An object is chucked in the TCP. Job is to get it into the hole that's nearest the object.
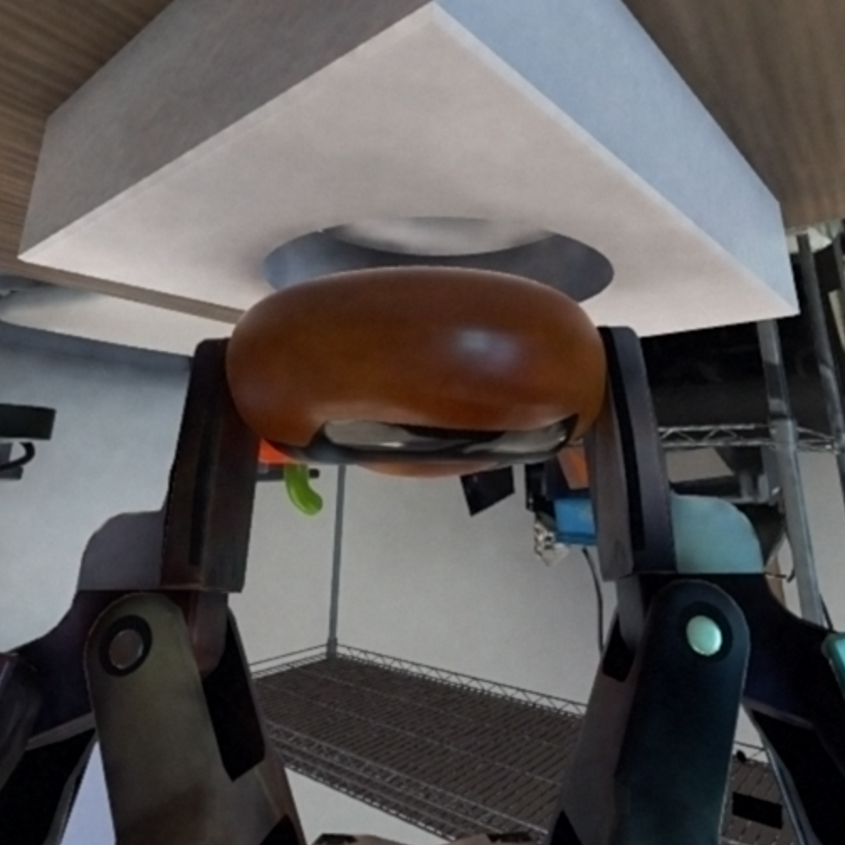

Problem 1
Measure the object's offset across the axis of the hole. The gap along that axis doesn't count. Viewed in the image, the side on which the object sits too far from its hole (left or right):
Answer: Left
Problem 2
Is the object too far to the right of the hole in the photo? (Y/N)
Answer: N
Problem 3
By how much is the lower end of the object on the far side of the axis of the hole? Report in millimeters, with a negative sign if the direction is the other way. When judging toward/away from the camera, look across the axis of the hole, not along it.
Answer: -5.6
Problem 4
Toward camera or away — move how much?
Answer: 5.6 mm away from the camera.
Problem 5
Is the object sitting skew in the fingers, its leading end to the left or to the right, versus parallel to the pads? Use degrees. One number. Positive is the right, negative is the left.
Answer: 0
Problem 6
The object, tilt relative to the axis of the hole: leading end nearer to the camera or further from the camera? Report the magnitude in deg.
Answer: 1° nearer
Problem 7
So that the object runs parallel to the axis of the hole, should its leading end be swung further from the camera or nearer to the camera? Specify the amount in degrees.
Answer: 1° further
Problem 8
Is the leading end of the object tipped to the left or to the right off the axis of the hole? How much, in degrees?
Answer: 2° left
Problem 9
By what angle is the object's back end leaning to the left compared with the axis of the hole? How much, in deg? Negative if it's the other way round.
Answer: -2
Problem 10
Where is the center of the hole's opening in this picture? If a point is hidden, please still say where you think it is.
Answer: [437, 284]
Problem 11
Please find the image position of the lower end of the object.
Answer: [415, 305]
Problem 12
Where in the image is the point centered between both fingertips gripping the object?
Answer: [417, 327]
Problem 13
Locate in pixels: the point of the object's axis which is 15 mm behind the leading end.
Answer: [417, 389]
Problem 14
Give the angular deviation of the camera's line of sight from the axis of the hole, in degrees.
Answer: 73
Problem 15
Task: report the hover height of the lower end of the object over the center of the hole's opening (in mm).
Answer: 5.6
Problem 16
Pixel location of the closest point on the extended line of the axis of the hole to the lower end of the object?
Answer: [437, 313]
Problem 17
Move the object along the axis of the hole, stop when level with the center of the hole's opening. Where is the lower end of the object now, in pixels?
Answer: [416, 275]
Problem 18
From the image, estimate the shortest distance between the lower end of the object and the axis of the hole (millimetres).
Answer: 6.8
